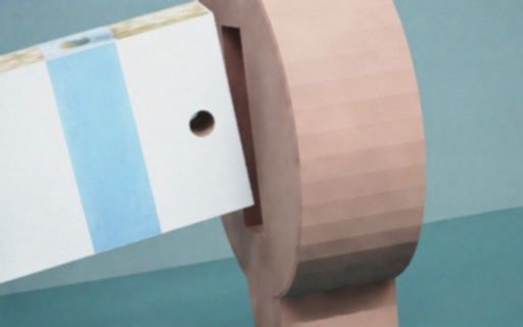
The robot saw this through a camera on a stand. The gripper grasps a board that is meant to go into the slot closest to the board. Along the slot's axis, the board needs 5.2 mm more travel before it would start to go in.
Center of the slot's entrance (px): x=242, y=130
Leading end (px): x=225, y=102
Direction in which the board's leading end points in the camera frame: [0.93, -0.28, 0.22]
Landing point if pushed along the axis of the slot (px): x=244, y=100
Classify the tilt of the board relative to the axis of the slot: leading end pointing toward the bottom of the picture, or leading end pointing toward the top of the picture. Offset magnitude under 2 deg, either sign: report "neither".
Up
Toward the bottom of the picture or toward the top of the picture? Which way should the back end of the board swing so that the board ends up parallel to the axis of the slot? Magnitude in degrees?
8 deg up
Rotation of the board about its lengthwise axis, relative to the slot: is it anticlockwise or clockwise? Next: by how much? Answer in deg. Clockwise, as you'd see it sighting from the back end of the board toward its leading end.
10 deg clockwise
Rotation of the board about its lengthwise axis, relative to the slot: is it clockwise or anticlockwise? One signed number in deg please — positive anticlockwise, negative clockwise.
-10
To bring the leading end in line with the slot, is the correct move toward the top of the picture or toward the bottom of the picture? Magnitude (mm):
7.7 mm down
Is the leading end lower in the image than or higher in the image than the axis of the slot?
Higher
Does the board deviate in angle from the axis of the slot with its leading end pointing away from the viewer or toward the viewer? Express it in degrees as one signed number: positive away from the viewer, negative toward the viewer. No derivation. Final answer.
-3
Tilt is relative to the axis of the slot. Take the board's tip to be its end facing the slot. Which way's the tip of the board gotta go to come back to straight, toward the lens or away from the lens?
Away
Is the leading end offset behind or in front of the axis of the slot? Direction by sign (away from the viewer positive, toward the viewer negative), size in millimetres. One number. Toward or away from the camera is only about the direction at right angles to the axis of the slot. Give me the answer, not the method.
-6.8
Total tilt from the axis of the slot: 8 deg
